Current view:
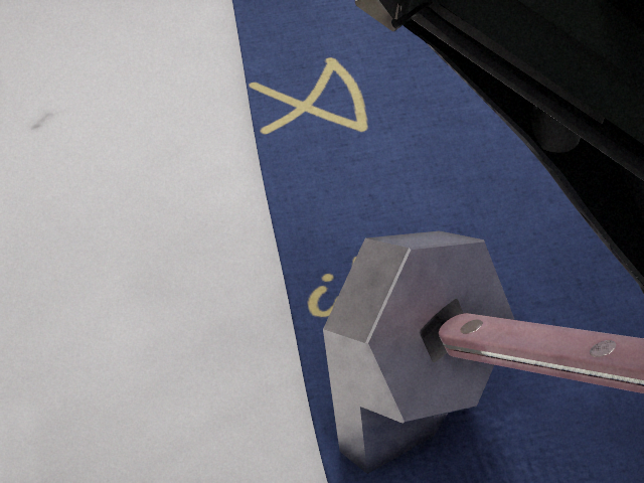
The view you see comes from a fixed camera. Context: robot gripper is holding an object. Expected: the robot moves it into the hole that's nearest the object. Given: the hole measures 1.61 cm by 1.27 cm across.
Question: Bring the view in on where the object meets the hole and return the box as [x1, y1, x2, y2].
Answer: [390, 240, 570, 420]
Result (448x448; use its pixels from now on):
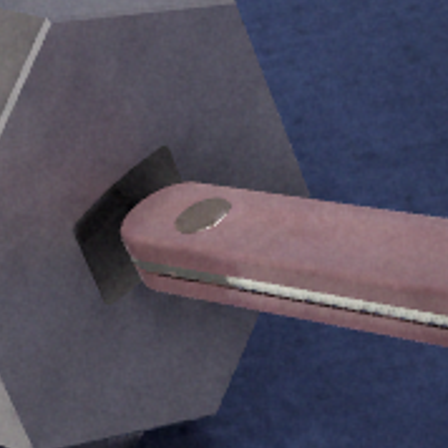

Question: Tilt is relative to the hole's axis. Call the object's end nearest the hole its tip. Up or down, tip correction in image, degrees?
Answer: Up 5°

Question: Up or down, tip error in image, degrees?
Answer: Down 5°

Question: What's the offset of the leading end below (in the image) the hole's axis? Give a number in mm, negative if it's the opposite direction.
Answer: 0

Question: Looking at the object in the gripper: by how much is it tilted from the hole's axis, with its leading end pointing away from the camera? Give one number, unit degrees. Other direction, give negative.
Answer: 4

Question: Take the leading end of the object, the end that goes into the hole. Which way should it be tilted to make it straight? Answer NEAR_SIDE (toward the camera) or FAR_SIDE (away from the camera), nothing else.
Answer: NEAR_SIDE

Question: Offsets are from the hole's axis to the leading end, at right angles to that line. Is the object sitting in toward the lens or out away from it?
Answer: out

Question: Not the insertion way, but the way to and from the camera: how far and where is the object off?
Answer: 1 mm too far from the camera

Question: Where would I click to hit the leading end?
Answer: [146, 231]

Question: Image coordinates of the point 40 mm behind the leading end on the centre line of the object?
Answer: [407, 275]

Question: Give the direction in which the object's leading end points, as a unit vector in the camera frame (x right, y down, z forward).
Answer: [-0.57, -0.05, 0.82]

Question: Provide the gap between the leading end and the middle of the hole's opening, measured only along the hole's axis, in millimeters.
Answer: 1 mm

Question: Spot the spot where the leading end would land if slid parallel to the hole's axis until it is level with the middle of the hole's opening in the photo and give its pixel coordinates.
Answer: [139, 229]

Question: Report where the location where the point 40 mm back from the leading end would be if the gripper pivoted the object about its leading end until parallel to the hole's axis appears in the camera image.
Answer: [417, 311]
